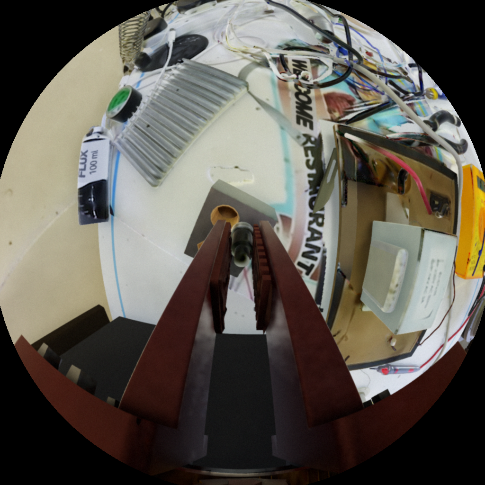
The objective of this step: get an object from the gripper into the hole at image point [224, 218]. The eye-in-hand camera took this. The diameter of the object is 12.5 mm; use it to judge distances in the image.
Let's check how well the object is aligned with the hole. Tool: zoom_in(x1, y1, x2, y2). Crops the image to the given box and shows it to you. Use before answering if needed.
zoom_in(200, 190, 320, 310)
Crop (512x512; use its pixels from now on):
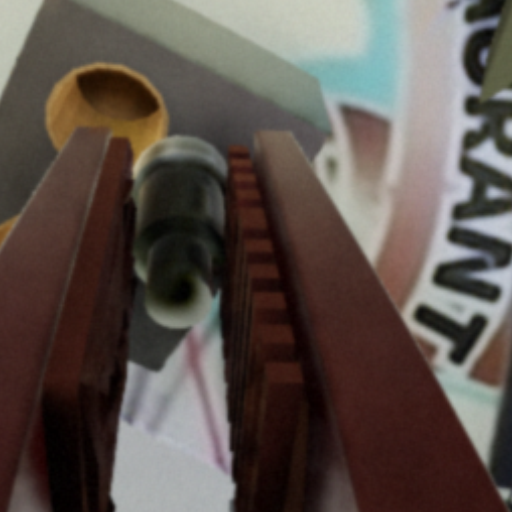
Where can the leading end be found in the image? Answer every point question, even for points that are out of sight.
(181, 177)
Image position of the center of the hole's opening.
(106, 121)
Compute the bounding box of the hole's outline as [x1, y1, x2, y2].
[50, 68, 163, 172]
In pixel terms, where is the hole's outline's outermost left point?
(50, 107)
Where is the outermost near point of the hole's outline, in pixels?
(118, 69)
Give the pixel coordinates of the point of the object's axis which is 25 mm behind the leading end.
(178, 285)
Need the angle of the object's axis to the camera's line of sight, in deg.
26 degrees
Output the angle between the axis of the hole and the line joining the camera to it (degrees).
27 degrees
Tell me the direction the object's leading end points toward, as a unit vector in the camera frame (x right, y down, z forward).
[0.01, -0.49, 0.87]
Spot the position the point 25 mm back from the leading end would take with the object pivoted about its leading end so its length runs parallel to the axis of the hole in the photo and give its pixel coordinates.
(163, 295)
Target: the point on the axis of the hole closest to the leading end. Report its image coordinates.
(102, 130)
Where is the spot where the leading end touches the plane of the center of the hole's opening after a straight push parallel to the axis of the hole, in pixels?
(182, 167)
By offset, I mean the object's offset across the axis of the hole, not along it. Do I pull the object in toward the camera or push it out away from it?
Pull it in toward the camera, 3.7 mm.
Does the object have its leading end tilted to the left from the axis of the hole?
Yes
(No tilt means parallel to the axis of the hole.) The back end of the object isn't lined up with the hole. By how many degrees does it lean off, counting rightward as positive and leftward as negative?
+3°
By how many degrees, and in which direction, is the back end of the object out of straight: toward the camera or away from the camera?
4°, toward the camera
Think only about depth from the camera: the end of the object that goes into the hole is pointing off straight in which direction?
Away from the camera
